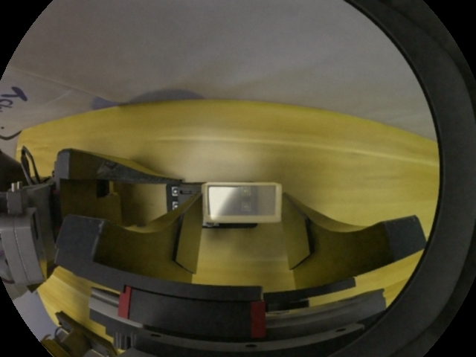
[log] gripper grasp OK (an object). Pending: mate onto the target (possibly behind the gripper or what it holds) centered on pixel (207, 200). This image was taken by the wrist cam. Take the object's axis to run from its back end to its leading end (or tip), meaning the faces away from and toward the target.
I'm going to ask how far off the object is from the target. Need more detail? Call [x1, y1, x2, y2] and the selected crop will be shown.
[140, 90, 380, 330]
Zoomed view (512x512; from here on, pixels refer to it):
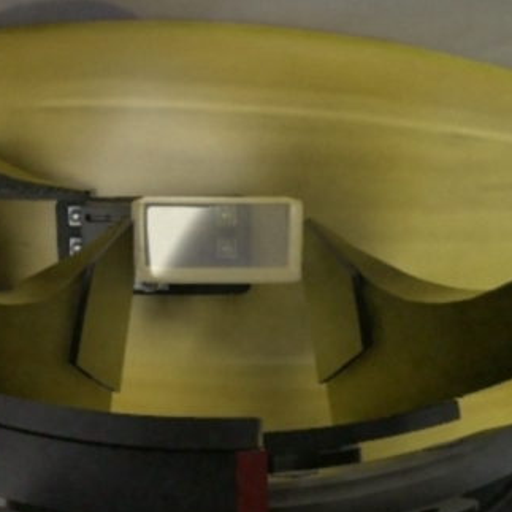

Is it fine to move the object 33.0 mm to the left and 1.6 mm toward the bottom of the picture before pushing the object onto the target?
Yes. It's already straight, so go ahead.
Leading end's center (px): (216, 234)
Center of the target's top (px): (143, 236)
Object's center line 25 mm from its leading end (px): (217, 243)
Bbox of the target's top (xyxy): [78, 203, 212, 267]
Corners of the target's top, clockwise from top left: (78, 204), (211, 203), (212, 267), (81, 265)
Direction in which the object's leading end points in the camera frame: [0.01, -0.02, 1.00]
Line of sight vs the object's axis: 8°

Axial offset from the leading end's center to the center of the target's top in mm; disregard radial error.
Unclear when looking along the axis: probably 0 to 7 mm. A side view would help.
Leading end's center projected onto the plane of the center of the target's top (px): (216, 233)
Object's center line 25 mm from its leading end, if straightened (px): (217, 243)
